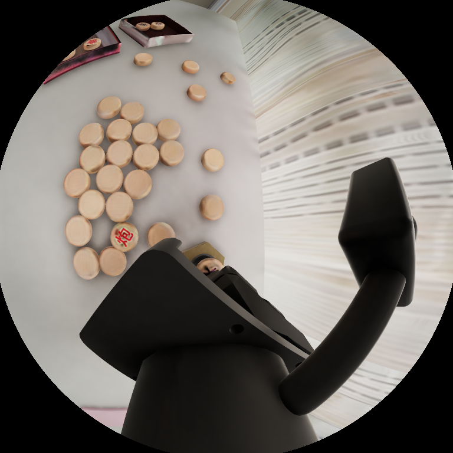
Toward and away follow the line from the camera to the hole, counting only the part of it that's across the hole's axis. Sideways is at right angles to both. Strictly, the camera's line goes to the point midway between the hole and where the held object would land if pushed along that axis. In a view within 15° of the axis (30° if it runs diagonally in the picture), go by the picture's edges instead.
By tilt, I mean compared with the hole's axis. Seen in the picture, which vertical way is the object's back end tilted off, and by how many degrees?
Down, 8°
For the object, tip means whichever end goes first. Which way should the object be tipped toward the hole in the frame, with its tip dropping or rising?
dropping
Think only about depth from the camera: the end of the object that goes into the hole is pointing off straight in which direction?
Away from the camera
